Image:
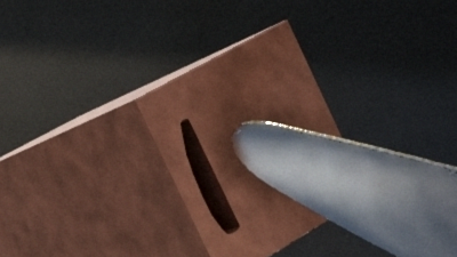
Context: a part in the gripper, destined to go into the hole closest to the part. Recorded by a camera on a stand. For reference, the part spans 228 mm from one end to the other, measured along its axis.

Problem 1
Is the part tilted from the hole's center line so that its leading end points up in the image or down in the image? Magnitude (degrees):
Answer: up, 31°

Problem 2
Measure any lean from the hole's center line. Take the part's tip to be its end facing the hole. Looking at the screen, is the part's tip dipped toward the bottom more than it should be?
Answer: No
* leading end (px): (232, 138)
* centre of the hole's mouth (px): (205, 178)
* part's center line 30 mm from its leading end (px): (398, 208)
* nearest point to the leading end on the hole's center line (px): (237, 167)
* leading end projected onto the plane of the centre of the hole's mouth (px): (200, 150)
